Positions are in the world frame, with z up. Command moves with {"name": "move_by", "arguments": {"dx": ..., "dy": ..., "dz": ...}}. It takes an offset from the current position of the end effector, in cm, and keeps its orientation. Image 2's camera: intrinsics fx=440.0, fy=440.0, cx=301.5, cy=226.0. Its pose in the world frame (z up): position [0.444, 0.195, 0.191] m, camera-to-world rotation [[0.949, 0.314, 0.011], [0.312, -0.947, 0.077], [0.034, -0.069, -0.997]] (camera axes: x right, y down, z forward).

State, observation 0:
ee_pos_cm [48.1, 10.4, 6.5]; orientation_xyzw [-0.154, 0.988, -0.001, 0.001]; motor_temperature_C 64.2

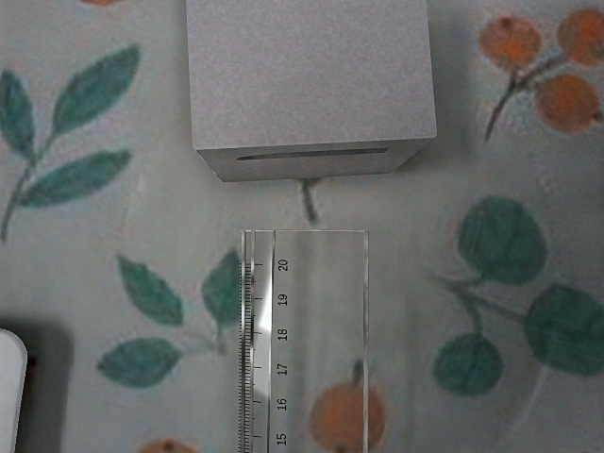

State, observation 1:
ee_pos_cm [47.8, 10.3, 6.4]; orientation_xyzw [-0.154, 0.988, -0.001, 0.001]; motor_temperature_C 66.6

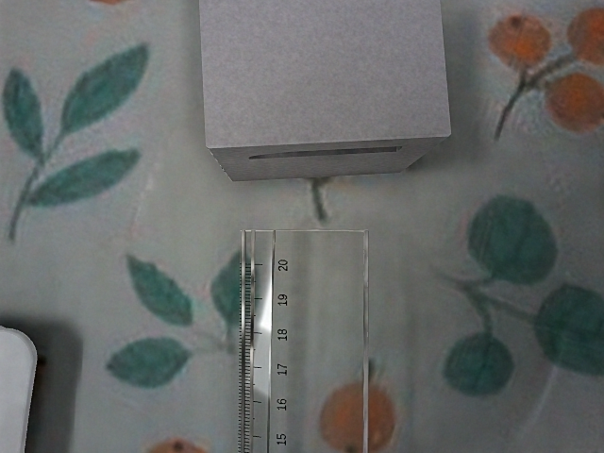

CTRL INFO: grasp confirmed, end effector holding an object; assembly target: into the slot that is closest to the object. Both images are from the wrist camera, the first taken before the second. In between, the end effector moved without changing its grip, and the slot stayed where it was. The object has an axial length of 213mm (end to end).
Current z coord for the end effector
6.4
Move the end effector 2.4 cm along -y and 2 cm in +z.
{"name": "move_by", "arguments": {"dx": 0.0, "dy": -2.4, "dz": 2.0}}
